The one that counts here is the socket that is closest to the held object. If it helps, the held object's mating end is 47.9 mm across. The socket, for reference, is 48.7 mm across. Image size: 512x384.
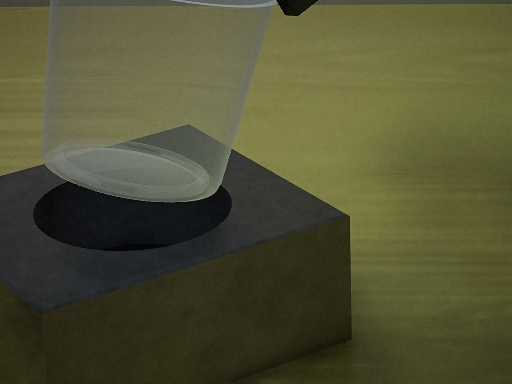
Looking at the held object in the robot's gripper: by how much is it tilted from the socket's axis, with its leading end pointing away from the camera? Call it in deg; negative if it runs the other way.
-6

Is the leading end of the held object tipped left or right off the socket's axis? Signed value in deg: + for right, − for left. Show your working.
Leading end at (130, 175)
30 mm back along its center line: (151, 56)
If it were straight, that would be at (122, 58)
The difference has a component of 29.0 px right
At about 4.22 px/mm, that's 29.0 / 4.22 = 6.9 mm
Its top leans asin(6.9 / 30) = 13° that way, so its leading end points left
Final answer: -13
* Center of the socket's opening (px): (132, 207)
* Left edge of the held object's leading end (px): (41, 161)
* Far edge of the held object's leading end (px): (126, 149)
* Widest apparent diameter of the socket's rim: 199 px
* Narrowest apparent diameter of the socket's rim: 82 px
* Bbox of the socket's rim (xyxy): [33, 167, 232, 251]
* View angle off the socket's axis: 65 degrees
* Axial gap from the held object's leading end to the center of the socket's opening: 8.8 mm
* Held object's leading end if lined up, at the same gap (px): (130, 174)
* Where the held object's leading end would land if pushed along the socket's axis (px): (132, 207)
